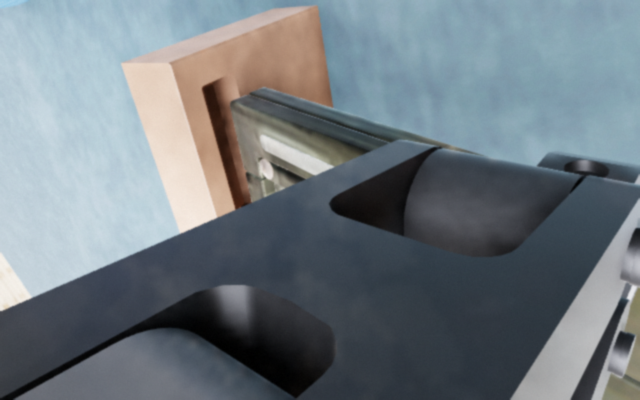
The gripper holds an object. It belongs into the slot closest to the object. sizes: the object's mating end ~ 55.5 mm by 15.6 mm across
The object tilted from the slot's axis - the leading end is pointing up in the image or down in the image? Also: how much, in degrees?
up, 11 deg

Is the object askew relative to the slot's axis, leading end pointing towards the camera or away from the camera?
away

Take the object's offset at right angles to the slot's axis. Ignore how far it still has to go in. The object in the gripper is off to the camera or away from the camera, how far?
Away from the camera, 7.7 mm.

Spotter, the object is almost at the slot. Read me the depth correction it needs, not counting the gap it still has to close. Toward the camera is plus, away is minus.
+7.7 mm

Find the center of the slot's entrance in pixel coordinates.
(237, 153)

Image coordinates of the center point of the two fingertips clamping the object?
(576, 315)

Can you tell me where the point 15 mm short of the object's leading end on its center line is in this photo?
(284, 174)

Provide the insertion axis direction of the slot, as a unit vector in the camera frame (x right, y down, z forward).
[-0.83, -0.15, 0.54]

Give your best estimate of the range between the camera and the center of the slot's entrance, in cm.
18.8 cm

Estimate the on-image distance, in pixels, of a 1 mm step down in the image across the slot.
2.7

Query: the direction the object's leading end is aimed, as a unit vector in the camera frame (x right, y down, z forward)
[-0.64, -0.33, 0.69]

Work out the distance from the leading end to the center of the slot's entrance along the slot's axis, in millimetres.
5.3 mm

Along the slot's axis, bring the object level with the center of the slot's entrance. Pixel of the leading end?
(250, 161)
